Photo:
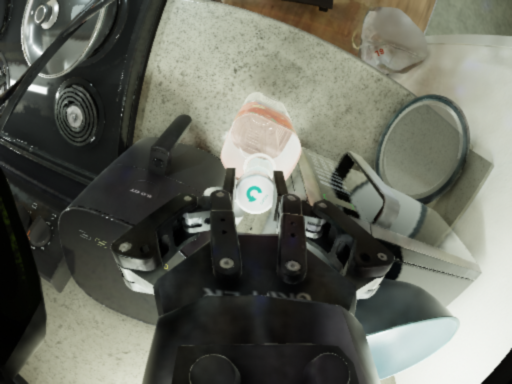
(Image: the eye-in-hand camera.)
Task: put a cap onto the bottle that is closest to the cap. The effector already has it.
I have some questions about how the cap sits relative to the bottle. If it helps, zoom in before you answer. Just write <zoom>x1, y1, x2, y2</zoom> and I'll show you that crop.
<zoom>190, 130, 290, 230</zoom>
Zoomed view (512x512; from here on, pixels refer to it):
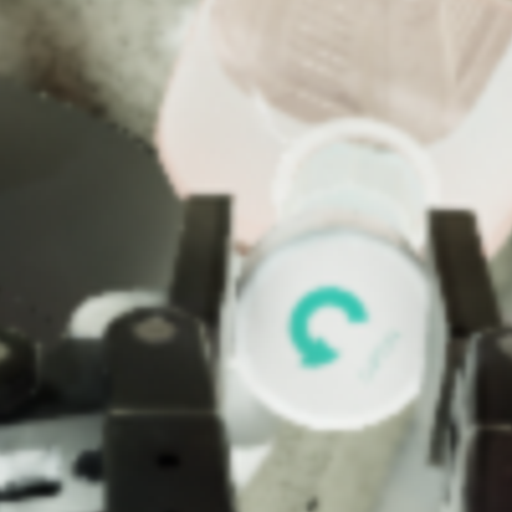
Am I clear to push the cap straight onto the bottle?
No. Swing the cap's rear end 3° to the left and 19° away from the viewer, pivoting on its leading end. Move the cap 1.6 mm to the right and 2.9 mm away from the viewer. Then push it straight on.
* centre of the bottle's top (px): (346, 245)
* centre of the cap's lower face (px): (332, 301)
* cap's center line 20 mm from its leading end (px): (337, 327)
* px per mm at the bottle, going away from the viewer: 5.0
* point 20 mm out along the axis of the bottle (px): (342, 301)
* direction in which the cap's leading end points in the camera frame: [-0.04, -0.20, 0.98]
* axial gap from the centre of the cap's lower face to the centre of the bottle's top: 25.3 mm
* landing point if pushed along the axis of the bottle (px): (338, 229)
